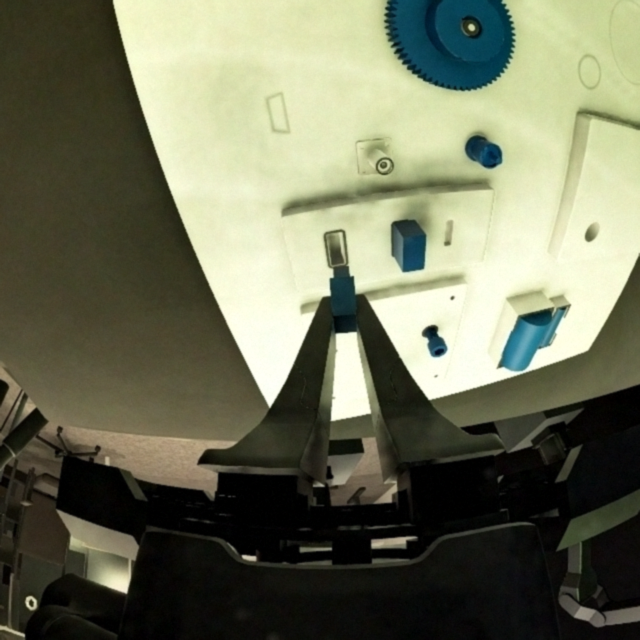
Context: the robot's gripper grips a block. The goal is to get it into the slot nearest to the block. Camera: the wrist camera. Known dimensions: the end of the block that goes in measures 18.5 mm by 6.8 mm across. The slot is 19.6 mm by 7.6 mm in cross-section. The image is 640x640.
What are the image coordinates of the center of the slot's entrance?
[336, 249]

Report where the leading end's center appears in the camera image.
[342, 283]

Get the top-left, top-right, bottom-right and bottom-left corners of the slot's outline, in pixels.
[326, 235], [341, 232], [345, 263], [331, 266]

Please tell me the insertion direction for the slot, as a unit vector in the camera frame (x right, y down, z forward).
[-0.12, -0.69, 0.71]

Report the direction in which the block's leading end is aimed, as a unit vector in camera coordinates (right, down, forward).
[0.01, -0.69, 0.72]

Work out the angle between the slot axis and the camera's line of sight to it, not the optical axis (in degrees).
33

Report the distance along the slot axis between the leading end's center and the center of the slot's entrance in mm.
31.7 mm

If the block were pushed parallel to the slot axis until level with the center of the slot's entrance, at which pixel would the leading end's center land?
[331, 246]

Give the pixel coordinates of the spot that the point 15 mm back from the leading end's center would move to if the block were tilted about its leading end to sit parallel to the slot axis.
[349, 305]

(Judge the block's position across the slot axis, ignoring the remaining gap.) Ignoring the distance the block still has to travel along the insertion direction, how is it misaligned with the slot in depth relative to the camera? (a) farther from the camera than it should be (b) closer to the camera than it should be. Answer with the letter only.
b

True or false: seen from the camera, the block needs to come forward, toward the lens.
False
